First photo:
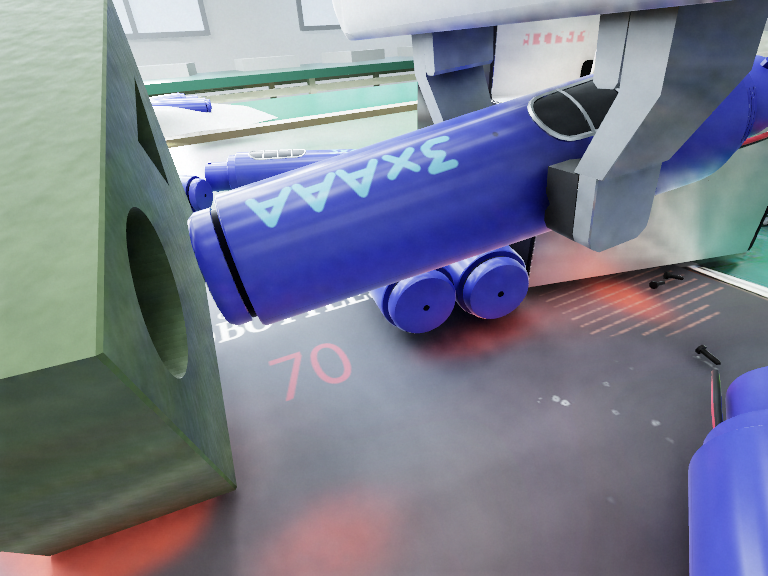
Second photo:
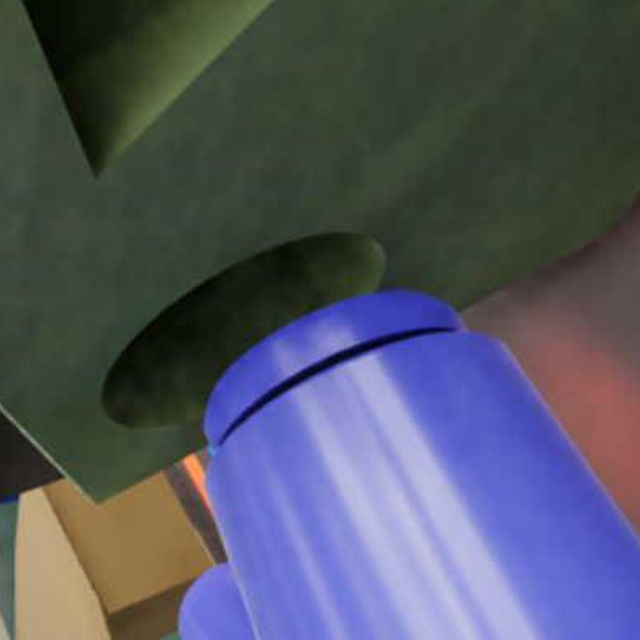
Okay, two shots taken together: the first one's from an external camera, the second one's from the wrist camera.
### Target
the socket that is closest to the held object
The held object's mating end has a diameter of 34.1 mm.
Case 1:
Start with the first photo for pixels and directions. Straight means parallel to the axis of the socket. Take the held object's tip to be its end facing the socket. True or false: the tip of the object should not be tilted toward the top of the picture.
False
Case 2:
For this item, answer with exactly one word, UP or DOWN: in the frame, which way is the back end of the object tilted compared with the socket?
UP
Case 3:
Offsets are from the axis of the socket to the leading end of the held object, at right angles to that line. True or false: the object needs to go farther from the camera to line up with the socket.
False
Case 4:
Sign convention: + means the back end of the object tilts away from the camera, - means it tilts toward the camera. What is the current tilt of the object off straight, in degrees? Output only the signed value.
-2
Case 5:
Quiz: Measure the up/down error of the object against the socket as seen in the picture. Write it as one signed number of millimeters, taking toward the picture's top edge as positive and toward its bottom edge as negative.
+2 mm
